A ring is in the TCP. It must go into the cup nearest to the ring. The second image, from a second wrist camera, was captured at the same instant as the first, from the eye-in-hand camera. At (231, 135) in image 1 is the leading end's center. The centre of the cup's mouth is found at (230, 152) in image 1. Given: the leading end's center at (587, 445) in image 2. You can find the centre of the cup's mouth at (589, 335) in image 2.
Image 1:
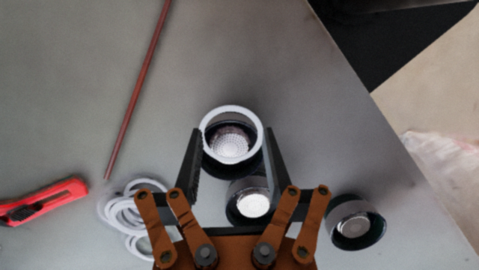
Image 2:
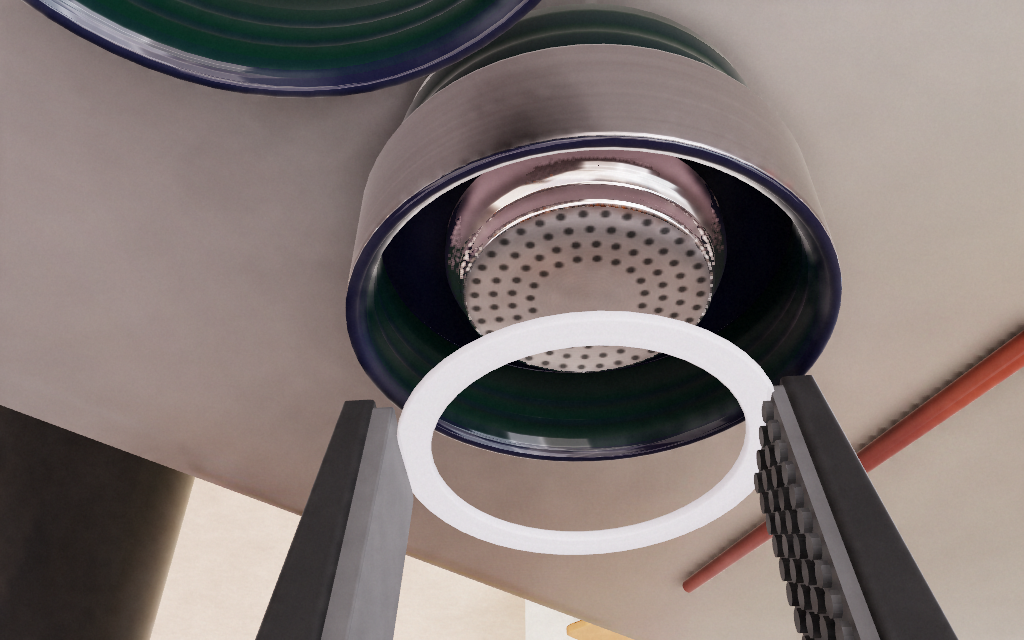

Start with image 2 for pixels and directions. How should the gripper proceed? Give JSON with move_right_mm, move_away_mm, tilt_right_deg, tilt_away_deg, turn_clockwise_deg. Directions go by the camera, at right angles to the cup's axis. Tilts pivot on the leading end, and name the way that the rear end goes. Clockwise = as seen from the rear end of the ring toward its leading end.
{"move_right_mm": 1.5, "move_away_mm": -20.9, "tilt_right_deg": -2, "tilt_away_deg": 5, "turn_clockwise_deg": 0}
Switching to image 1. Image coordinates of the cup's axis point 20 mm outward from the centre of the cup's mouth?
(230, 163)
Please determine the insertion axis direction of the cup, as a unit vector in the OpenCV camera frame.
[-0.04, -0.43, 0.90]
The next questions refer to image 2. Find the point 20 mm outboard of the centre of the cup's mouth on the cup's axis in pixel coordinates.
(598, 458)
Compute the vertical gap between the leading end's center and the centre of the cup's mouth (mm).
4.9
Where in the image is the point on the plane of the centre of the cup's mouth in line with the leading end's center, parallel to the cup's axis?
(585, 419)
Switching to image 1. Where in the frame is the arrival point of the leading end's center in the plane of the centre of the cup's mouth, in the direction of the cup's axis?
(231, 132)
